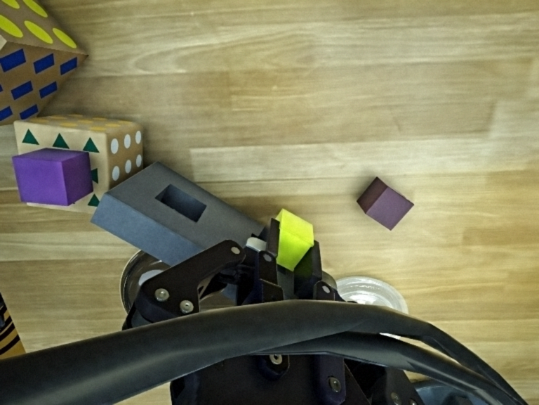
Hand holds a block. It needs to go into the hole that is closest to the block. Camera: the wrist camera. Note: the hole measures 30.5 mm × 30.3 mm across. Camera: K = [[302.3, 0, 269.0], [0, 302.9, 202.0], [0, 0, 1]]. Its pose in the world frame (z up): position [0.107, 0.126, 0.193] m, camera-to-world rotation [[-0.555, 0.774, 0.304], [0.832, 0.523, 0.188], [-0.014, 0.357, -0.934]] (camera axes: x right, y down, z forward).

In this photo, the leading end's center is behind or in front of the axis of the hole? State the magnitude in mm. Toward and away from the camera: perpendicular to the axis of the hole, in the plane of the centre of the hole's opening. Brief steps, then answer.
Leading end at (278, 252), hole at (267, 253)
Gap along the axis ≈ 5.3 mm
Pushed straight in, it lands at (273, 257)
Its miss has a component of 0.0 px toward the viewer
Scale that way ≈ 0.6 px/mm
Offset = 0.0 / 0.6 = 0.0 mm
Final answer: 0.0 mm
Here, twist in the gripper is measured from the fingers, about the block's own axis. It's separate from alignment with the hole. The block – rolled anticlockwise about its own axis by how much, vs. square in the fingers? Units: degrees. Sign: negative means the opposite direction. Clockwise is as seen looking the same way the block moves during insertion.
-2
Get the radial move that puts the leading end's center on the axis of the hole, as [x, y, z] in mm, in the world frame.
[0.0, -5.2, -1.7]
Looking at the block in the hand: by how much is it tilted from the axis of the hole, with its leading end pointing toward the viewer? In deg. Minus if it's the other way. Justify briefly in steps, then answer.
Leading end at (278, 252)
20 mm back along its center line: (292, 232)
If it were straight, that would be at (294, 231)
The difference has a component of 1.3 px toward the viewer
At about 0.48 px/mm, that's 1.3 / 0.48 = 2.7 mm
Its tail end leans asin(2.7 / 20) = 8° that way, so its leading end points away from the viewer
Final answer: -8
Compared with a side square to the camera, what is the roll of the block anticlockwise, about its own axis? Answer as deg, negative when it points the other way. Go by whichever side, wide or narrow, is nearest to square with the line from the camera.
17
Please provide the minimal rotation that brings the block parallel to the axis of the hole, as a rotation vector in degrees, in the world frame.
[0, -7, -4]
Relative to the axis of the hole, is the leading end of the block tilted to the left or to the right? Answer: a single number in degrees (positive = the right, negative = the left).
2
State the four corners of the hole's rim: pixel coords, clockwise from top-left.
(251, 232), (284, 252), (285, 275), (248, 253)
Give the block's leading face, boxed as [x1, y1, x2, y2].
[260, 234, 293, 272]
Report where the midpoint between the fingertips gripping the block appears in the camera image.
(286, 241)
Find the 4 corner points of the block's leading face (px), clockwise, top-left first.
(264, 234), (293, 250), (292, 272), (260, 255)
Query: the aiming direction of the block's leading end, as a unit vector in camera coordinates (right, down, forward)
[-0.49, 0.76, 0.43]
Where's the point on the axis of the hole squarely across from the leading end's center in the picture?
(271, 247)
